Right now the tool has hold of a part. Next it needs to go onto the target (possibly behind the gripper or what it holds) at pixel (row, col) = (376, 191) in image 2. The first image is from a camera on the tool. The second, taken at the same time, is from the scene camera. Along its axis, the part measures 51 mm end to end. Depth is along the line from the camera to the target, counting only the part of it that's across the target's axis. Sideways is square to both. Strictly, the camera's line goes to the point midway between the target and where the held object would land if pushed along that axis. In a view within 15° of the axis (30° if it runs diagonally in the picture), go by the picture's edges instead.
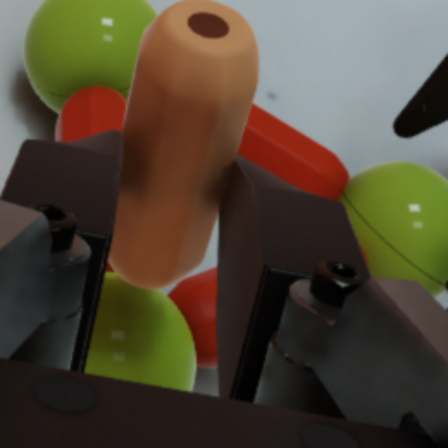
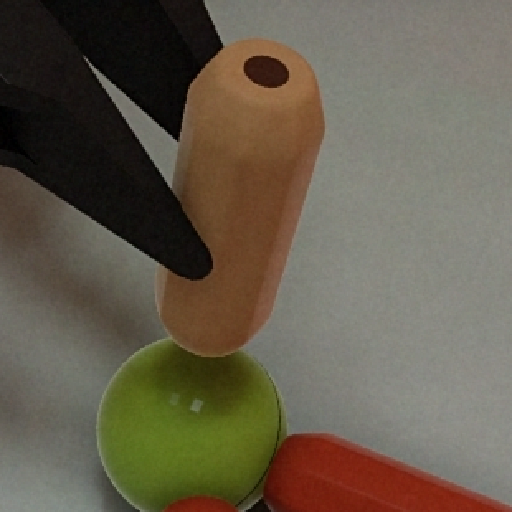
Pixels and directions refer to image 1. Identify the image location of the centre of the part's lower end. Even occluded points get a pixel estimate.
(147, 261)

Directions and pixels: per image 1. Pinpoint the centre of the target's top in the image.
(131, 316)

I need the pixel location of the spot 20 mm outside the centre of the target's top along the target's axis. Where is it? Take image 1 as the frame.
(166, 253)

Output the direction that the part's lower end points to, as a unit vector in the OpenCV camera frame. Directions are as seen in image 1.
[-0.22, 0.73, 0.65]

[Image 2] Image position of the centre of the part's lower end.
(206, 327)

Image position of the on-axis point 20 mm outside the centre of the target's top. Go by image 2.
(189, 303)

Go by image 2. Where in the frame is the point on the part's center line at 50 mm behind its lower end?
(265, 74)

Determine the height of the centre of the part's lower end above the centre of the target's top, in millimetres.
13.7 mm

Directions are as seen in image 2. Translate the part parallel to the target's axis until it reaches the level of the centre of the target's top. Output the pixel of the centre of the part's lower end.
(206, 376)

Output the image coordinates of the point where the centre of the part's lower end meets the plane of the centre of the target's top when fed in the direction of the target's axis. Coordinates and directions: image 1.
(124, 304)

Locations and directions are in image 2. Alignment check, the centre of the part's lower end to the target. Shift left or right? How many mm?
left, 2.6 mm

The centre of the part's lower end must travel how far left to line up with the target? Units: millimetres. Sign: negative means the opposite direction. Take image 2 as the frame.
+2.6

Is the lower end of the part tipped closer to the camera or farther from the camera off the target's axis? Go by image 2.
closer

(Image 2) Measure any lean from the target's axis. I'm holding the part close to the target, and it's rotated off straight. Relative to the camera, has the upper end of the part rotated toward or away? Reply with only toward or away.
away

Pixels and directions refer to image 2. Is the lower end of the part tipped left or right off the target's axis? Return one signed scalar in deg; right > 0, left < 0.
-9

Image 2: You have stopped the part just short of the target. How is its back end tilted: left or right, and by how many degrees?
Right, 9°
